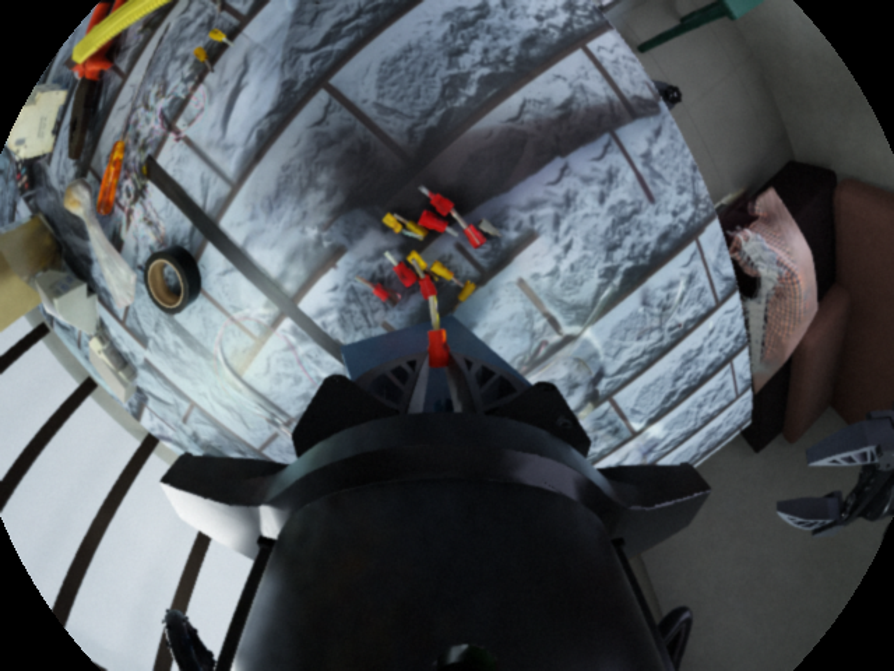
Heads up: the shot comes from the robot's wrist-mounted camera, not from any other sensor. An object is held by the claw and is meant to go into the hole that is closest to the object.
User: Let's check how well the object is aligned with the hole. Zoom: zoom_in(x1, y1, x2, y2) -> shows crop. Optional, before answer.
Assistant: zoom_in(380, 290, 550, 460)
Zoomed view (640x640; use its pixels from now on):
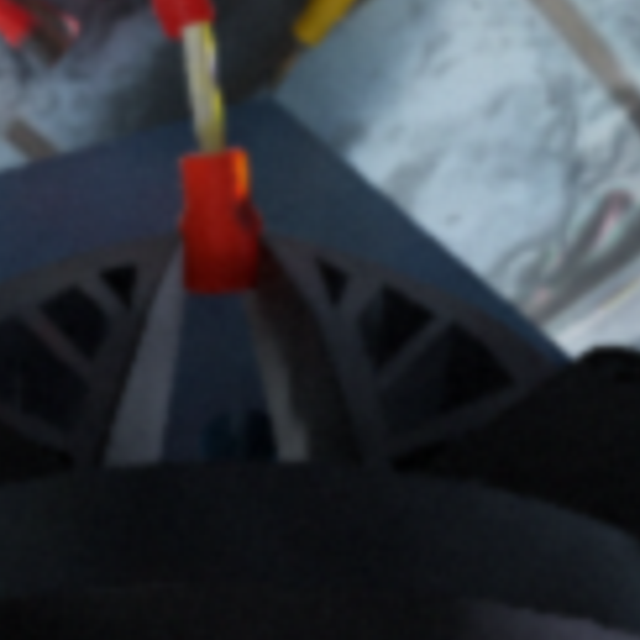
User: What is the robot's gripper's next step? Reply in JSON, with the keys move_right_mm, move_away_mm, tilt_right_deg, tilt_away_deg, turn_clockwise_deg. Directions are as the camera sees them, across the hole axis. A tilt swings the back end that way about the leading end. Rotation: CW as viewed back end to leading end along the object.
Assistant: {"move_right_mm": 0.0, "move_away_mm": -2.8, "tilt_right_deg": -1, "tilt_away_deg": -24, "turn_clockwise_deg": 0}
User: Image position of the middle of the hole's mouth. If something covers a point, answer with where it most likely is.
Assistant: (242,438)
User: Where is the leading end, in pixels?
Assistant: (225,284)
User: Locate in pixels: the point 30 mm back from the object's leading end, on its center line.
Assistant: (203,44)
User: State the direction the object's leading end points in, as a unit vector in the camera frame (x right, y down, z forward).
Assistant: [0.09, 0.99, 0.10]
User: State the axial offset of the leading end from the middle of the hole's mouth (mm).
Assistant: 23 mm
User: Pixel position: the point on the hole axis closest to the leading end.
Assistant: (226,297)
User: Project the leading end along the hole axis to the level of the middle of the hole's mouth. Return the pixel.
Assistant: (240,424)
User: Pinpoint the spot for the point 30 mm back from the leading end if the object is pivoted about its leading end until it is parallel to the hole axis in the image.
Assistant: (202,66)
